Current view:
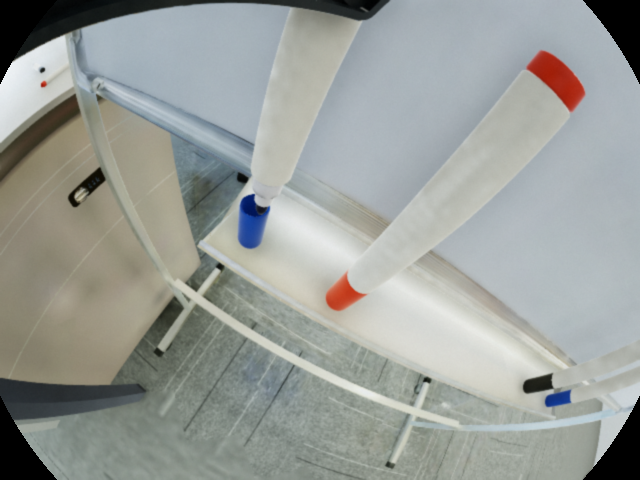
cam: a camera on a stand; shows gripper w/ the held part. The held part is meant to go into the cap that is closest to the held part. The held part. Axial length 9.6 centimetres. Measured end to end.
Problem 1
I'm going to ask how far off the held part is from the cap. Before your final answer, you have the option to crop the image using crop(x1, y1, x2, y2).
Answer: crop(200, 140, 340, 280)
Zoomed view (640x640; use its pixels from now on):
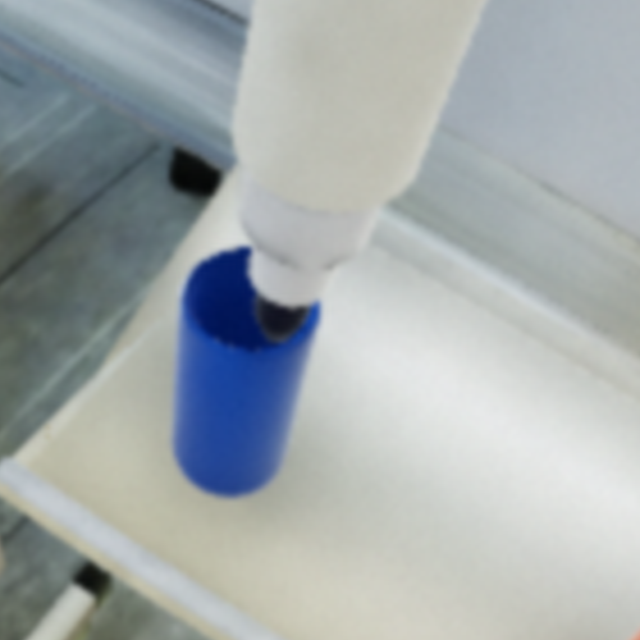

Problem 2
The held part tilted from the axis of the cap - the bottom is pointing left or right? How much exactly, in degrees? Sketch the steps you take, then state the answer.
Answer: Bottom at [275, 334]
20 mm back along its center line: [325, 143]
If it were straight, that would be at [313, 130]
The difference has a component of 14.3 px right
At about 17.6 px/mm, that's 14.3 / 17.6 = 0.8 mm
Its top leans asin(0.8 / 20) = 2° that way, so its bottom points left
Answer: left, 2°

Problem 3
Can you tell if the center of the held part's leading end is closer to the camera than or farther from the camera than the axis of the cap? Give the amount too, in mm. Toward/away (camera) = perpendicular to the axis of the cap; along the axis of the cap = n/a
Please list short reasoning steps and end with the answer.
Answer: Bottom at [275, 334], cap at [251, 299]
Gap along the axis ≈ 2.0 mm
Pushed straight in, it lands at [272, 350]
Its miss has a component of 47.6 px closer to the camera
Scale that way ≈ 11.07 px/mm
Offset = 47.6 / 11.07 = 4.3 mm
Answer: closer, 4.3 mm
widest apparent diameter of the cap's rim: 119 px
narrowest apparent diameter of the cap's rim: 96 px
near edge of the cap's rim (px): [243, 348]
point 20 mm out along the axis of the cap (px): [282, 100]
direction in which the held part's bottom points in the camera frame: [-0.34, 0.45, 0.83]
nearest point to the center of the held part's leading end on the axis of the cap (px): [253, 282]
